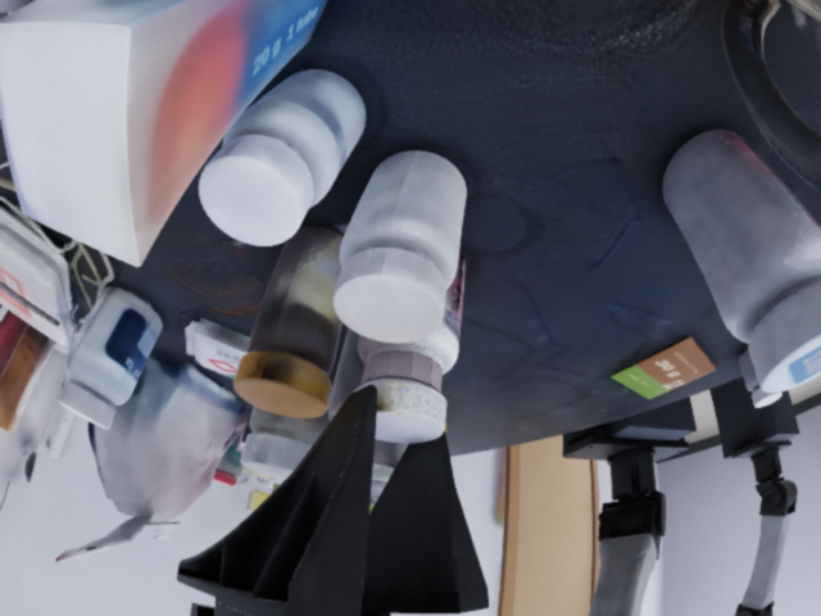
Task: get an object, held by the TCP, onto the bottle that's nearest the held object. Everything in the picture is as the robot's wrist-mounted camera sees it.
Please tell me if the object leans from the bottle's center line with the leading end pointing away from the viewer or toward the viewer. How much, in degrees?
Away, 1°
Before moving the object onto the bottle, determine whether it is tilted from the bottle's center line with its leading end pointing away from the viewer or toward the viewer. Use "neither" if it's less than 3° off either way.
neither
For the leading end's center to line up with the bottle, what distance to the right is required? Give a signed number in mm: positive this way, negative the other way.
-0.1
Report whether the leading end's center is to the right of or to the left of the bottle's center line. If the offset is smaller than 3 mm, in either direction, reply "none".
none
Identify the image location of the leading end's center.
(400, 397)
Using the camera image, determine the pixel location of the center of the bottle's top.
(401, 393)
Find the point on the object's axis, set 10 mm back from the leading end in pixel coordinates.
(397, 421)
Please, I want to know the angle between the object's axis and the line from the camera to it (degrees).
67°
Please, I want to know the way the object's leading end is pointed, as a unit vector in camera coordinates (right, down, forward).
[0.10, -0.79, 0.60]
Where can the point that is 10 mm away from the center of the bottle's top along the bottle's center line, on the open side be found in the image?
(397, 417)
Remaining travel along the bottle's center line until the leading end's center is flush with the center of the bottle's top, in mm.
1.0 mm
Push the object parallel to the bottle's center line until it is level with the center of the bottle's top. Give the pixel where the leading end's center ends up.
(401, 395)
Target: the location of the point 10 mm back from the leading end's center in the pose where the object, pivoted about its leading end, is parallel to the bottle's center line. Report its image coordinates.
(397, 421)
